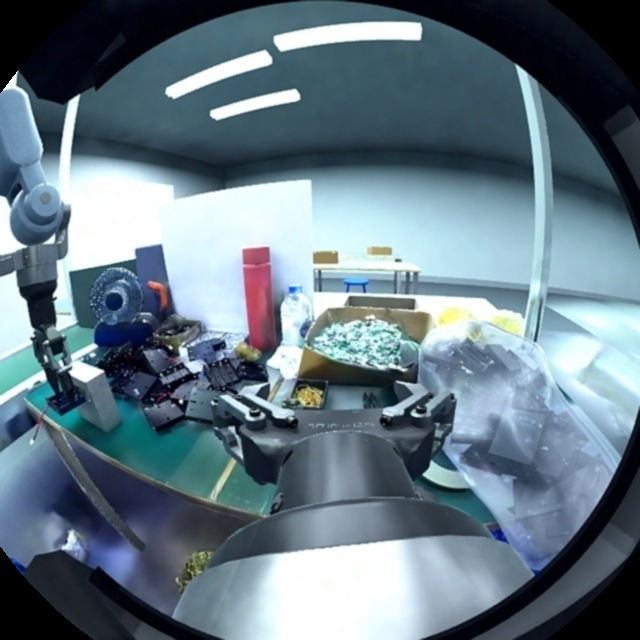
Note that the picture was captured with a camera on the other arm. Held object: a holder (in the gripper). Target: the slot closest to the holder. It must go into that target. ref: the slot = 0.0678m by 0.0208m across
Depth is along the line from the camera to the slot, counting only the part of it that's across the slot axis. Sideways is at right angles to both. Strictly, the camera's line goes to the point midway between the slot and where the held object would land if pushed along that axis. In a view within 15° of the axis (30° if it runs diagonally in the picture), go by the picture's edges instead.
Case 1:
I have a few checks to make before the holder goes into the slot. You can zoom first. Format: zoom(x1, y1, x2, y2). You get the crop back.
zoom(0, 360, 100, 460)
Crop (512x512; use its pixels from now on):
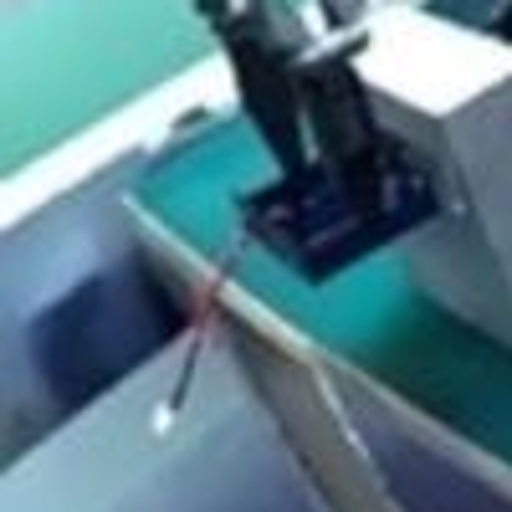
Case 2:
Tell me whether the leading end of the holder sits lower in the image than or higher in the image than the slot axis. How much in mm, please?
Higher, 1 mm
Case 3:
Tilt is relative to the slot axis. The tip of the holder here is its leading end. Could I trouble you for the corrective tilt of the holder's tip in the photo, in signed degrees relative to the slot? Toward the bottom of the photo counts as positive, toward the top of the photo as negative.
-4°
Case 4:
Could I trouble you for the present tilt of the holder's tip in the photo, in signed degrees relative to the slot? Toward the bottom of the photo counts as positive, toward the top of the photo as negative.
+4°
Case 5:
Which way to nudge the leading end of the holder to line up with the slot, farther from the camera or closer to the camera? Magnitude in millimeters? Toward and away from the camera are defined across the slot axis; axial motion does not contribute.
Unclear from this view: probably between 8 mm closer and 19 mm farther. A closer look or another angle would help.
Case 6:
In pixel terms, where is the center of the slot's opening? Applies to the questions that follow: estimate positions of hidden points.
(408, 161)
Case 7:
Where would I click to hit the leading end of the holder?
(396, 167)
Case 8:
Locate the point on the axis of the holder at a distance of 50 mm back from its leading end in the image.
(287, 227)
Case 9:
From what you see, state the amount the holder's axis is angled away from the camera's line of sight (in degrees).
70°
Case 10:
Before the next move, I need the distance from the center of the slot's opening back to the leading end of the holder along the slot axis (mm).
7 mm
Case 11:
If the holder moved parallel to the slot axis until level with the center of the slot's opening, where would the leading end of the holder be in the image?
(410, 158)
